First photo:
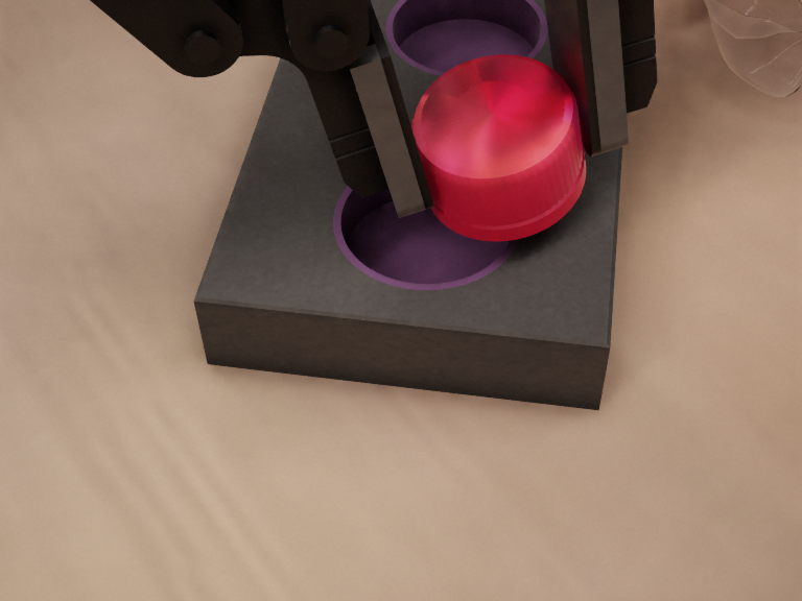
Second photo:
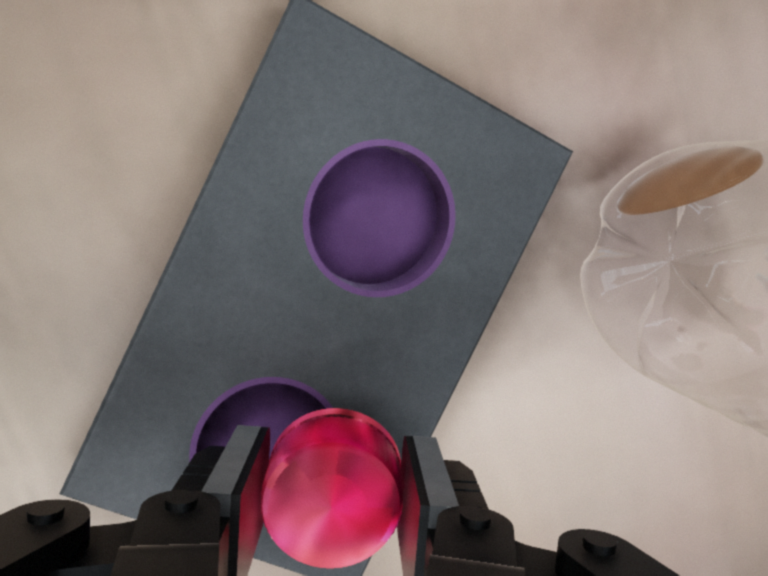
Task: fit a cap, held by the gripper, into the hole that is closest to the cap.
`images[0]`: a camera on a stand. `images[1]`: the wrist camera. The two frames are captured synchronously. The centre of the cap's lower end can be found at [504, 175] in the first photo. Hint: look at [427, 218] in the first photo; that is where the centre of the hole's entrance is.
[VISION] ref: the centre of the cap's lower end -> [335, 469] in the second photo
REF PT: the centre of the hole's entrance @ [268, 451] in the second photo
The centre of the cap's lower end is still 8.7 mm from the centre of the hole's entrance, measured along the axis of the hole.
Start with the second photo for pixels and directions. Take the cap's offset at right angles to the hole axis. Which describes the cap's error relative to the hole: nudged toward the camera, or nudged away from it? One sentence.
It's nudged away from the camera.
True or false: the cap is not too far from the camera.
False
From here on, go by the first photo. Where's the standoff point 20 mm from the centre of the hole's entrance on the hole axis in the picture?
[427, 138]
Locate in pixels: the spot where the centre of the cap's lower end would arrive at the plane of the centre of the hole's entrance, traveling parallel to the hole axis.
[502, 208]
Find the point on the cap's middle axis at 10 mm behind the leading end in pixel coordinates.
[497, 140]
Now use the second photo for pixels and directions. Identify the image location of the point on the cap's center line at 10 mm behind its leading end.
[332, 492]
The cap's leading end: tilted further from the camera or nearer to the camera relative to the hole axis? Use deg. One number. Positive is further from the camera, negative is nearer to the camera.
-1
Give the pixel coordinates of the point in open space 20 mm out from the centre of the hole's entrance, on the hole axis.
[275, 489]
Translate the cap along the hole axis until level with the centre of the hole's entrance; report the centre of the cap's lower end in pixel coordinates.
[329, 454]
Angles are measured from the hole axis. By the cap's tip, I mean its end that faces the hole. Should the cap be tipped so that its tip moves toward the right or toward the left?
Its tip should move toward the left.
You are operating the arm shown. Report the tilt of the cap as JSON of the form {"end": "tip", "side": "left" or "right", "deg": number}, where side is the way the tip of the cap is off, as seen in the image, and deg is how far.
{"end": "tip", "side": "right", "deg": 12}
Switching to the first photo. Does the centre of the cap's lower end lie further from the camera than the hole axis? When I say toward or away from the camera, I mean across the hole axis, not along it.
yes
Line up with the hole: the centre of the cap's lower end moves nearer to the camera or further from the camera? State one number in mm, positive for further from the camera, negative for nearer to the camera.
-3
